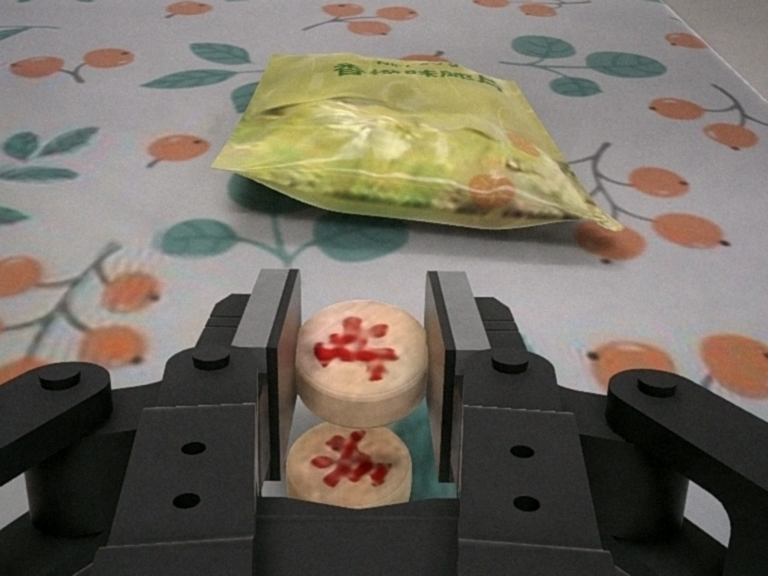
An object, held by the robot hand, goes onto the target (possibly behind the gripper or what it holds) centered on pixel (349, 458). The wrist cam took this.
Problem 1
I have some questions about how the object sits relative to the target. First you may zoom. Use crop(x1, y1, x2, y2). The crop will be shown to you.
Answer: crop(240, 306, 510, 576)
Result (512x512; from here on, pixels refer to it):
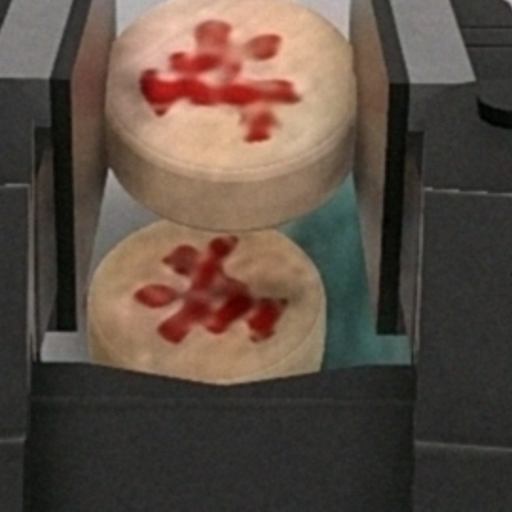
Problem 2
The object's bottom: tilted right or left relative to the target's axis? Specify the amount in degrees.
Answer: 0 degrees
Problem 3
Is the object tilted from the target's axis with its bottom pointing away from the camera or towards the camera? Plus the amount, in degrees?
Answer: Away, 7 degrees
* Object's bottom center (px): [231, 140]
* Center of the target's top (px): [206, 289]
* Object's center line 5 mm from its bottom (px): [231, 104]
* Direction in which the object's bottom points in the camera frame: [-0.02, 0.75, 0.66]
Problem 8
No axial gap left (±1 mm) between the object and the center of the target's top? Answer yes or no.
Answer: No
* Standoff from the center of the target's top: 20.0 mm
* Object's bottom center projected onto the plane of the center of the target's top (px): [229, 289]
